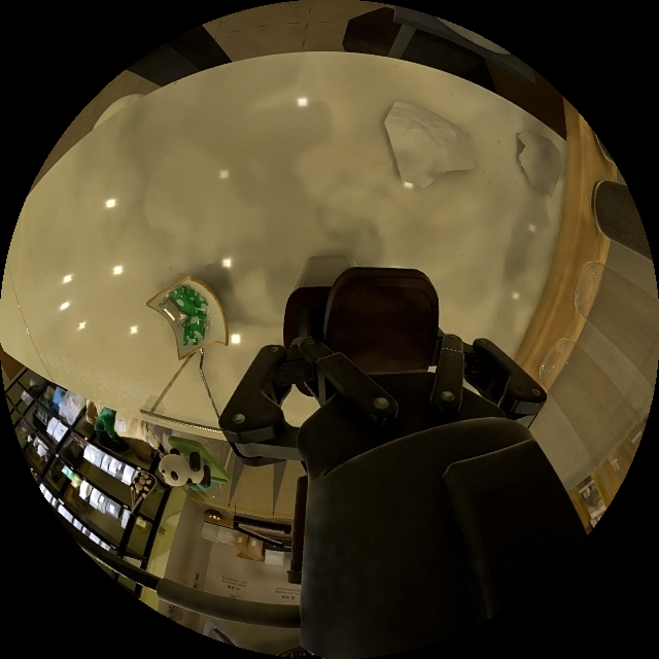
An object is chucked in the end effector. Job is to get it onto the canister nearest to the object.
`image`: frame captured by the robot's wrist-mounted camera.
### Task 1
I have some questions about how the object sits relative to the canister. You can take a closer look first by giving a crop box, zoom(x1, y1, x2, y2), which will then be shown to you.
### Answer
zoom(270, 200, 550, 480)
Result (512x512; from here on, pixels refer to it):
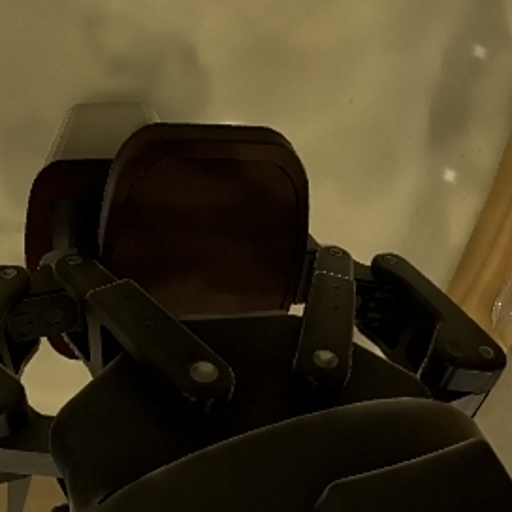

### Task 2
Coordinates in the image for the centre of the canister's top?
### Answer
(111, 275)

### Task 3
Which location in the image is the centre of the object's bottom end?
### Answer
(199, 262)

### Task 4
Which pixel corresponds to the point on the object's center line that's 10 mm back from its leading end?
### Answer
(204, 278)

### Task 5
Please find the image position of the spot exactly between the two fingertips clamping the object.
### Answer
(185, 224)

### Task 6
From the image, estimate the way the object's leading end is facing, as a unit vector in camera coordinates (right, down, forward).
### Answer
[0.01, -0.49, 0.87]

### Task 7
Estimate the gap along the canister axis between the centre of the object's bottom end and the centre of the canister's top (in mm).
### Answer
8.9

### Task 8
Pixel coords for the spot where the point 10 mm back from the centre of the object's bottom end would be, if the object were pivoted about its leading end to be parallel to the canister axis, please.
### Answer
(205, 278)

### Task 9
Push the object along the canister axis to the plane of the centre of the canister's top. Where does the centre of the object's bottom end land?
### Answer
(195, 248)

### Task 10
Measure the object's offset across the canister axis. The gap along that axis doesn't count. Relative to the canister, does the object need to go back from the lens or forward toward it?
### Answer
Back from the lens, 5.6 mm.

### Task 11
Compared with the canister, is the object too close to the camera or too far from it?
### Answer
Too close

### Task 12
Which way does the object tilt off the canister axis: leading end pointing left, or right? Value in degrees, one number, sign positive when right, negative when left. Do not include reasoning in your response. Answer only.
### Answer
+1
